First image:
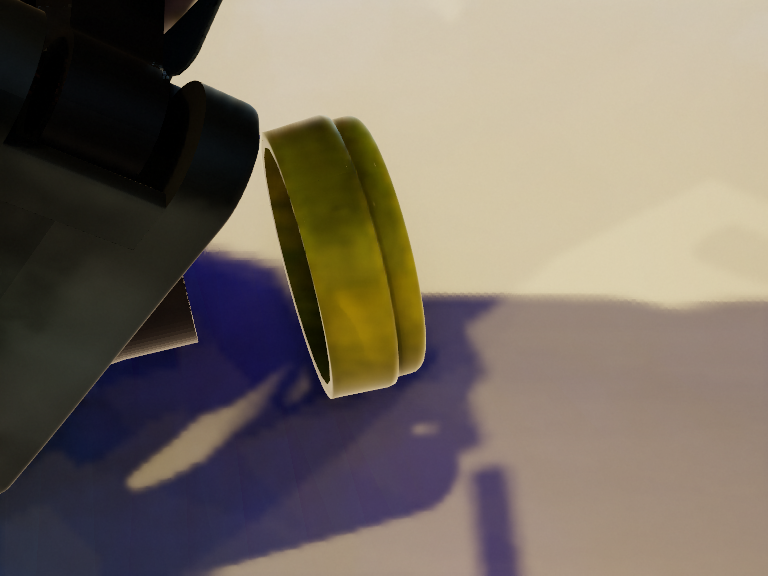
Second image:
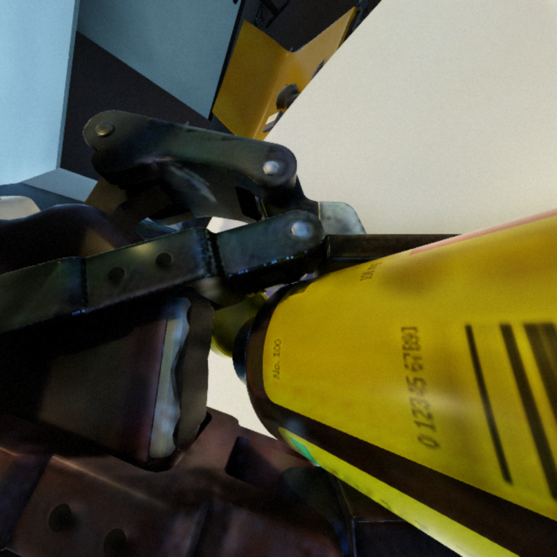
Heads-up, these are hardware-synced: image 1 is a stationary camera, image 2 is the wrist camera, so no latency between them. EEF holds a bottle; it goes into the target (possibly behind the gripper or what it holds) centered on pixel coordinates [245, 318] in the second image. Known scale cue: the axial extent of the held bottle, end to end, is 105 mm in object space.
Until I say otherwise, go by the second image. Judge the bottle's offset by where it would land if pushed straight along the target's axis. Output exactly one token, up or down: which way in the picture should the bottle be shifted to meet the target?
up
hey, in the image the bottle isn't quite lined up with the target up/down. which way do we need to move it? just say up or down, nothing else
up
